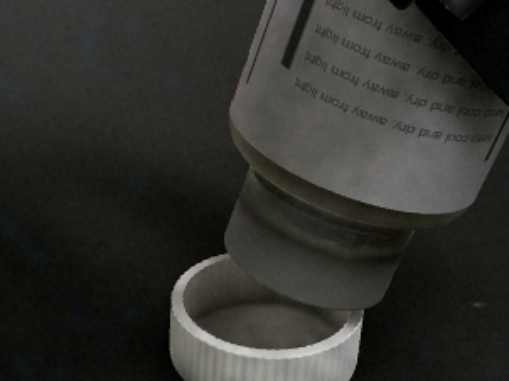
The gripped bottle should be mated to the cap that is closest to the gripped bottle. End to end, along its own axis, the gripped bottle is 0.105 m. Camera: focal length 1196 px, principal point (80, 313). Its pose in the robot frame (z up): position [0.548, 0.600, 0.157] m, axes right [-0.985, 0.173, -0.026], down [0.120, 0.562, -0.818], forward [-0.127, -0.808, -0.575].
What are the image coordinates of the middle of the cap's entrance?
(266, 300)
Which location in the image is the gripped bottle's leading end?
(304, 261)
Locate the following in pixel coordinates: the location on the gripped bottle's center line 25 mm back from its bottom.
(349, 154)
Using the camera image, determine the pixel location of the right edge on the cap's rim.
(352, 307)
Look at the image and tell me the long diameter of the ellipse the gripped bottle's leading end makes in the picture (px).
170
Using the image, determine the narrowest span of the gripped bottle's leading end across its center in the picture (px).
74
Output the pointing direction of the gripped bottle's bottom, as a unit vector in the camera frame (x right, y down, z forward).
[-0.25, 0.81, 0.53]
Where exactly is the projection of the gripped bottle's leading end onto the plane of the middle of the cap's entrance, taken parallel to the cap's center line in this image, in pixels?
(301, 292)
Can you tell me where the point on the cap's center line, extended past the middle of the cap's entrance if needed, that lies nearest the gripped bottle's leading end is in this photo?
(268, 269)
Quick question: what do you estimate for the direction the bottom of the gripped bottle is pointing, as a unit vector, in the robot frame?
[0.28, -0.01, -0.96]
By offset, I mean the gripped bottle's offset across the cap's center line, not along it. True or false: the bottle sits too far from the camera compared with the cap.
True
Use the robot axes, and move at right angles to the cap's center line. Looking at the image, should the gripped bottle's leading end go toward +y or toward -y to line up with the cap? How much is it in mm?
1 mm +y
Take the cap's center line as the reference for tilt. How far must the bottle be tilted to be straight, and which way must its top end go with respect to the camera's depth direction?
5.0 degrees, top end toward the camera
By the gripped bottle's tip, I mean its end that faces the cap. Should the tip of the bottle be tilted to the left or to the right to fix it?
The tip should be tilted to the right.
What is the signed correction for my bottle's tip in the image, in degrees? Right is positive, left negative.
15.3°
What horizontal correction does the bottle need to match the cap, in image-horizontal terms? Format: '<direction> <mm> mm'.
left 7 mm
